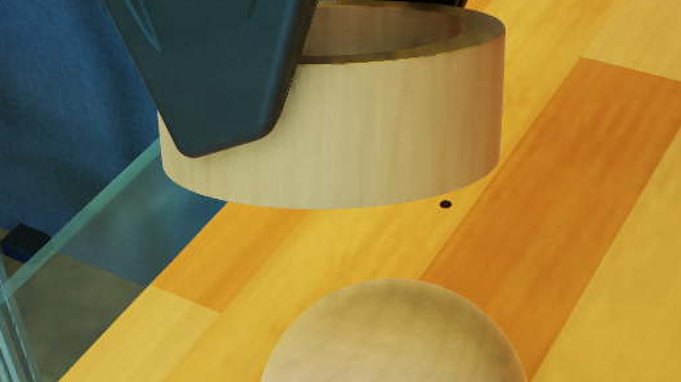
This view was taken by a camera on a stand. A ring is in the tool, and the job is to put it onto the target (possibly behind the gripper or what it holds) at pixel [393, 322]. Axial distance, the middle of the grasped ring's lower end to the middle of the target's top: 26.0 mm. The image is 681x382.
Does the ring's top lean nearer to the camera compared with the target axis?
No

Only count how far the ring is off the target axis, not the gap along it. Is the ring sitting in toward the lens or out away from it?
out

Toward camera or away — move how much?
4 mm toward the camera.

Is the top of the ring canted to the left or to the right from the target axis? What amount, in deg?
1 degree right
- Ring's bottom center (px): (329, 154)
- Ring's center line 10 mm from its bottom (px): (328, 73)
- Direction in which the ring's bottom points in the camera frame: [0.04, 0.91, 0.40]
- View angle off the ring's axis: 74 degrees
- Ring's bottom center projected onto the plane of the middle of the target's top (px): (336, 301)
